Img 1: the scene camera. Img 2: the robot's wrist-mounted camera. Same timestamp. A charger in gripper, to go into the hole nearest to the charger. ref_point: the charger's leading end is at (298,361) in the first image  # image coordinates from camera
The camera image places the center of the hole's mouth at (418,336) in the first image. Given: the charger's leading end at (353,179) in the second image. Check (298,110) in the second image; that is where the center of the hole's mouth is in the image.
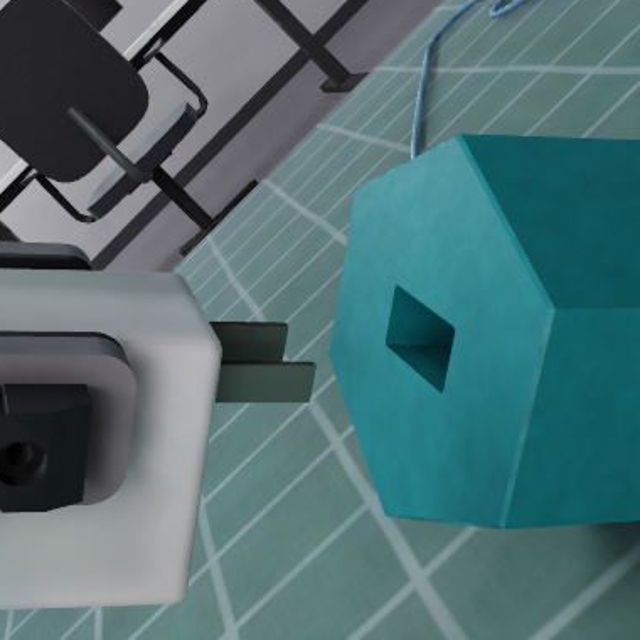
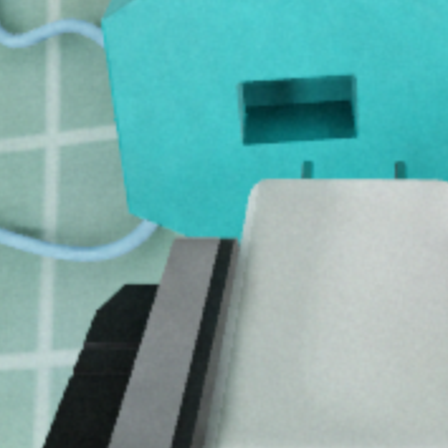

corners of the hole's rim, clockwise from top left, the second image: (235,82), (356,73), (359,137), (241,145)
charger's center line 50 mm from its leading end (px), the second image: (353,425)
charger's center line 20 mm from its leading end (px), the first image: (168,360)
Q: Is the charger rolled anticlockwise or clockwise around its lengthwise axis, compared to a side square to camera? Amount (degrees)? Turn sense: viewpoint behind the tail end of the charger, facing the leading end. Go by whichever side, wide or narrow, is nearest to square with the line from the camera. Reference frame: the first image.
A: clockwise, 28°
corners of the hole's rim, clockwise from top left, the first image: (395,283), (455,328), (442,394), (384,344)
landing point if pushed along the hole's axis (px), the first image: (440,358)
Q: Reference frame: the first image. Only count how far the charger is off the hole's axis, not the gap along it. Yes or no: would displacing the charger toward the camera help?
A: No
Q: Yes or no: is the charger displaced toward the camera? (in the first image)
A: Yes
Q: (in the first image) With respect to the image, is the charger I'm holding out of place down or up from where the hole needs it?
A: down
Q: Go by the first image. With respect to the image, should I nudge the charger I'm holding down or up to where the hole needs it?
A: up
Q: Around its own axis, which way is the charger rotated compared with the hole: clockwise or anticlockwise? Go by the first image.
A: clockwise
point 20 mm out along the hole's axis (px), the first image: (303,338)
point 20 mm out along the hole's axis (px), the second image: (301,167)
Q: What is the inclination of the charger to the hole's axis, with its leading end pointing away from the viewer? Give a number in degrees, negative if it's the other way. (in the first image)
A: -4
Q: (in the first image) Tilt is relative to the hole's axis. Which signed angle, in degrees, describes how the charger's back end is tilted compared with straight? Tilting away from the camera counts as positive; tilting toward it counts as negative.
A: +4°
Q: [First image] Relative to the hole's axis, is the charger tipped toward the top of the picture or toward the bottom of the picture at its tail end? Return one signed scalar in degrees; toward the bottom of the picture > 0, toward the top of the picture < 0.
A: -2
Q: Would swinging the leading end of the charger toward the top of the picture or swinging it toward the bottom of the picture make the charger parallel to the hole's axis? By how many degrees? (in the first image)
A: up, 2°
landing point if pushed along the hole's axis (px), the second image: (343,109)
